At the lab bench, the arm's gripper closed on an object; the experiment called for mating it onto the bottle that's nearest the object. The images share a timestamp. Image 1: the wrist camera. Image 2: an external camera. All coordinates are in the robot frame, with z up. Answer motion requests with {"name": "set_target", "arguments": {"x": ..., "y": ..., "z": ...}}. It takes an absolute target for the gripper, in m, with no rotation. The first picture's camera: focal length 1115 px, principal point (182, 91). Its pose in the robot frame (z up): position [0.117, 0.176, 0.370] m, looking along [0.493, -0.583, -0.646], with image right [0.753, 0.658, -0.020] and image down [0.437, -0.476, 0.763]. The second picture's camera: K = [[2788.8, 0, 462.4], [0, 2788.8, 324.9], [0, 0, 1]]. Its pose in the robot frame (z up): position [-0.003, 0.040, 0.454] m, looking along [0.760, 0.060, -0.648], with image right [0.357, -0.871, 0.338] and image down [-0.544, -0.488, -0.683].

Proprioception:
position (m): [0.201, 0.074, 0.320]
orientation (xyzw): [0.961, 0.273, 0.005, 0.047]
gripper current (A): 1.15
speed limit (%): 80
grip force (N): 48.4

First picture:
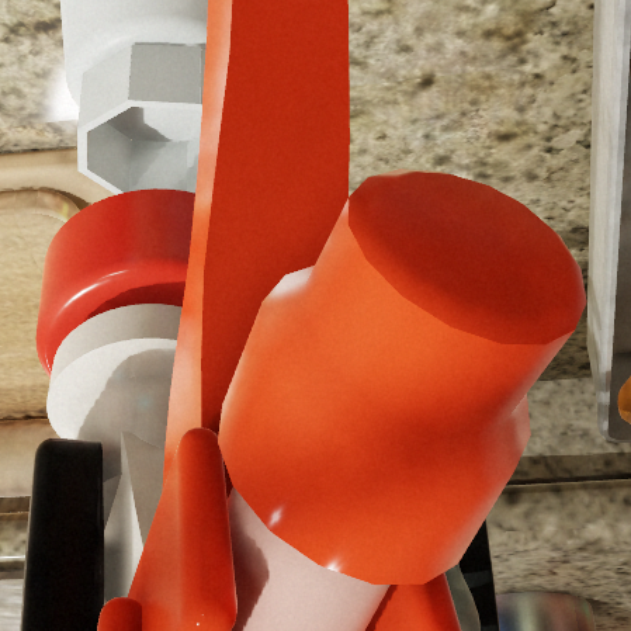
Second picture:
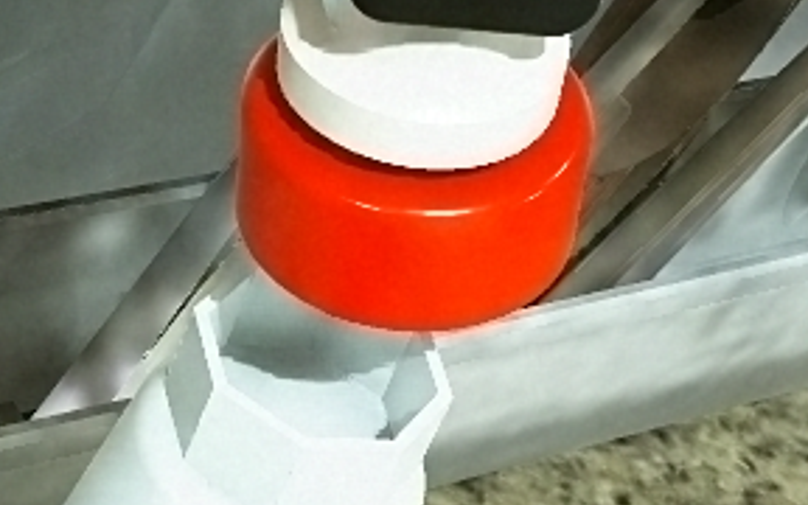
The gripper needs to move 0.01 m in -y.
{"name": "set_target", "arguments": {"x": 0.201, "y": 0.064, "z": 0.320}}
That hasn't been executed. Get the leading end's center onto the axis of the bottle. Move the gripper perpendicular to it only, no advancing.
{"name": "set_target", "arguments": {"x": 0.200, "y": 0.075, "z": 0.320}}
